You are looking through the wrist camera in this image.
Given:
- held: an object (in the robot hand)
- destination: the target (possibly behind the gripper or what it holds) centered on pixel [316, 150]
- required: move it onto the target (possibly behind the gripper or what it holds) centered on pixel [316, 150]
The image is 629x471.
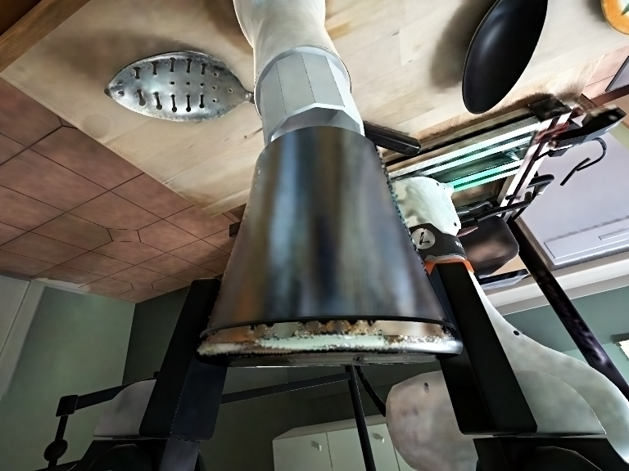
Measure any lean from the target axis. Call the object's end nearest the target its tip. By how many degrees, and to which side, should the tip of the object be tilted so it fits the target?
9° to the left

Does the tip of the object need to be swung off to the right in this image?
No.

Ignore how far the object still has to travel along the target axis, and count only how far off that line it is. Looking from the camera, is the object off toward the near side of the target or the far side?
Near side

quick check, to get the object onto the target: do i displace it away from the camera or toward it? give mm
away from the camera, 2.8 mm

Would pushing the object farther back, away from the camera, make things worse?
No

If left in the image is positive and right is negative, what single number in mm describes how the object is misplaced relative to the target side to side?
+1.5 mm

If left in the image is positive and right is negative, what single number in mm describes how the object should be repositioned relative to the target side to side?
-1.5 mm

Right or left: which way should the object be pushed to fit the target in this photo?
It should be pushed to the right.
